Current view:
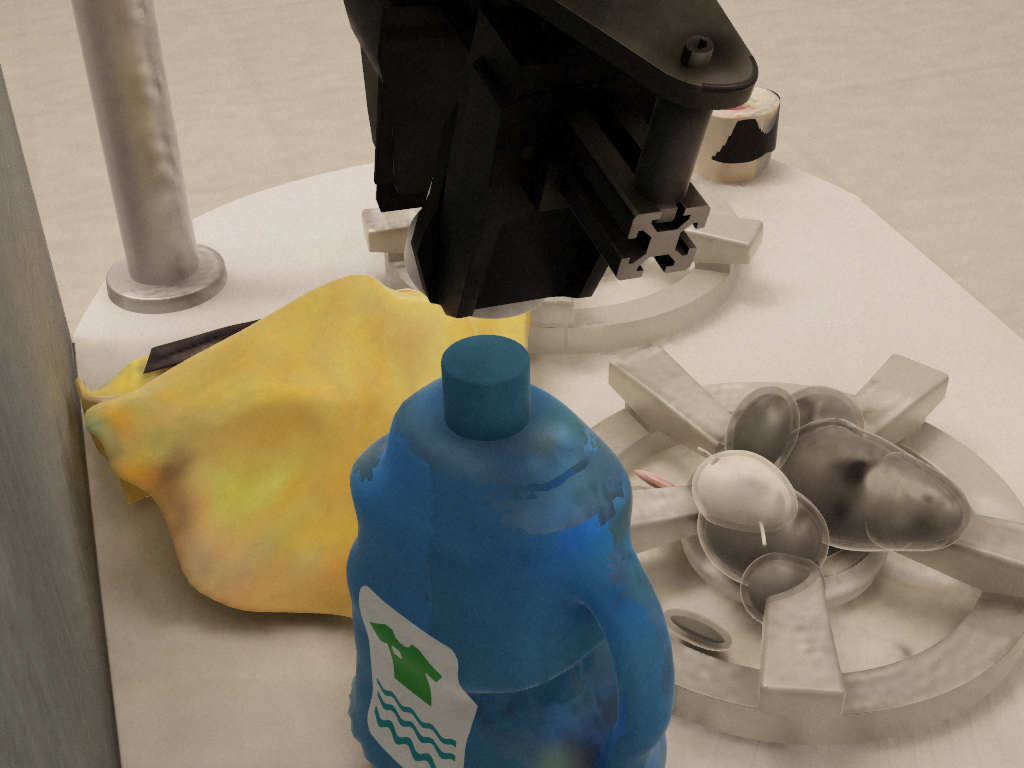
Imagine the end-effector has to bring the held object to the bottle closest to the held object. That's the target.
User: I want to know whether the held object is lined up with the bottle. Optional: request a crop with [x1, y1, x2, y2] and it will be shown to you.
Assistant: [310, 170, 620, 480]
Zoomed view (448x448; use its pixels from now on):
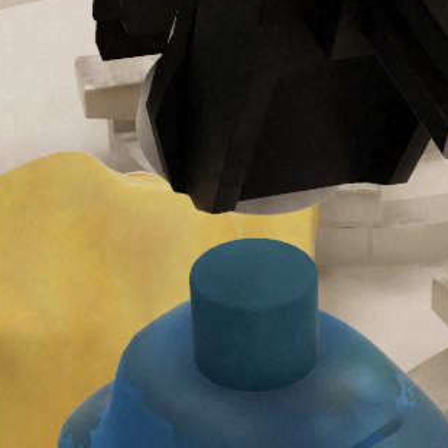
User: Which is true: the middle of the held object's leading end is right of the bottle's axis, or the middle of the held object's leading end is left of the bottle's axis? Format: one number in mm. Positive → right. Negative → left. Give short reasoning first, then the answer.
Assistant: Lower end at (244, 141), bottle at (253, 271)
Gap along the axis ≈ 18.4 mm
Pushed straight on, it lands at (249, 274)
Its miss has a component of 4.4 px left
Scale that way ≈ 8.39 px/mm
Offset = 4.4 / 8.39 = 0.5 mm
=> -0.5
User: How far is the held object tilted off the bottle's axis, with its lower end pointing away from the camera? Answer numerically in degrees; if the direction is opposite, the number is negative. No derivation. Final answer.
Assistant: 11
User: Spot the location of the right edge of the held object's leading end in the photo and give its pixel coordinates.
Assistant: (351, 153)
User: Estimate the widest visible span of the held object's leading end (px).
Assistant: 219
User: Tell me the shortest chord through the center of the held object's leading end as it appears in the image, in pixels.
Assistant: 143
